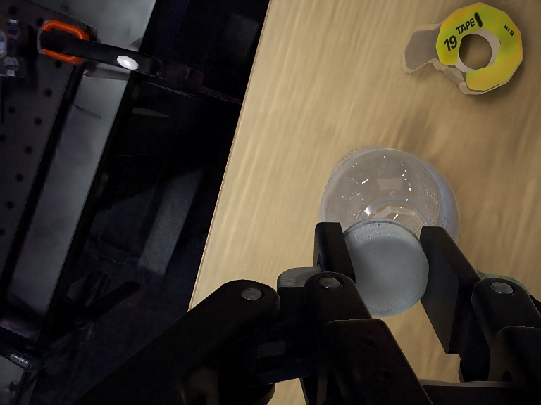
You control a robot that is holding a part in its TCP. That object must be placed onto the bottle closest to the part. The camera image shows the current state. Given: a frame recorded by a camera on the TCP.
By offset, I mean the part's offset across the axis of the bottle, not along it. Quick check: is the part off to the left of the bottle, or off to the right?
It's off to the left.

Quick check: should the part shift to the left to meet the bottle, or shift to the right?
It should shift to the right.

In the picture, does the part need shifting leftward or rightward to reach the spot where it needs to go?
It needs shifting rightward.

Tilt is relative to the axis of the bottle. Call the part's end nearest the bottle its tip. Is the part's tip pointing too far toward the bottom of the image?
No

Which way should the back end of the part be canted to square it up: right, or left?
It should be canted left.

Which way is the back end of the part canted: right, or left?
It's canted right.

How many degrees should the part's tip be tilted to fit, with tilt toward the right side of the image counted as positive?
6°
